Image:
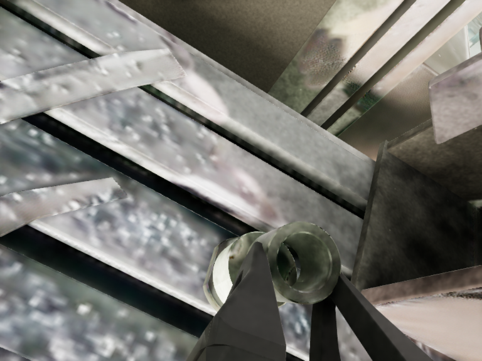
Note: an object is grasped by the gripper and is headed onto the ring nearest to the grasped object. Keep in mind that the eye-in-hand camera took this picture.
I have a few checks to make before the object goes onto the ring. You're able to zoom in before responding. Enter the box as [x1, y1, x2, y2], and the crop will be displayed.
[180, 190, 330, 340]
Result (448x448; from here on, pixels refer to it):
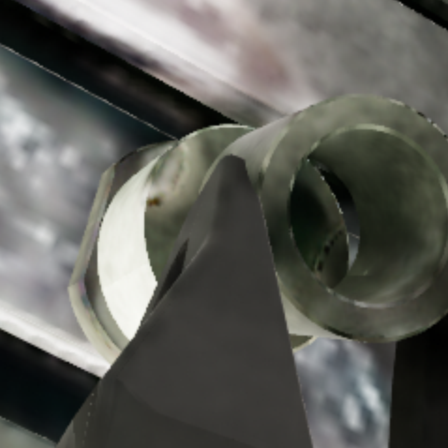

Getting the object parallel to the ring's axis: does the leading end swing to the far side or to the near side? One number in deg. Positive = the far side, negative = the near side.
-15

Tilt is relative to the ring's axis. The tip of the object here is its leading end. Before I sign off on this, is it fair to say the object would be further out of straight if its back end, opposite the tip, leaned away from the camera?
No

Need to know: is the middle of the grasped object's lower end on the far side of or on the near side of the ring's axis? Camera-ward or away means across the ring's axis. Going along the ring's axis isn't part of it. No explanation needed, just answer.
Far side

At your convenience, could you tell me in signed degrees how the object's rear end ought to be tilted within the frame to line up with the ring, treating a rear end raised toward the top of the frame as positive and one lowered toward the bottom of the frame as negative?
+6°

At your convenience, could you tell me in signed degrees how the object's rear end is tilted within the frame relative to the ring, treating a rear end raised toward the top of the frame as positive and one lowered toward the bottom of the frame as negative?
-6°

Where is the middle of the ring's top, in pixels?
(250, 235)

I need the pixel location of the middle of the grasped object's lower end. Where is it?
(291, 226)

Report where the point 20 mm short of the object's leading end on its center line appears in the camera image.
(337, 219)

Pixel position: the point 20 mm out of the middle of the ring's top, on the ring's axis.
(309, 203)

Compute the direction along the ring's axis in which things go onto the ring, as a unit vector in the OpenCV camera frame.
[-0.41, 0.45, 0.79]

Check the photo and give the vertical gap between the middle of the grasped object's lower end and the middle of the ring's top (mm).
6.9

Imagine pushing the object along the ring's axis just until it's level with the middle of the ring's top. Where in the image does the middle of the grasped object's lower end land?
(272, 237)

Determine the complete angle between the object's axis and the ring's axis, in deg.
16
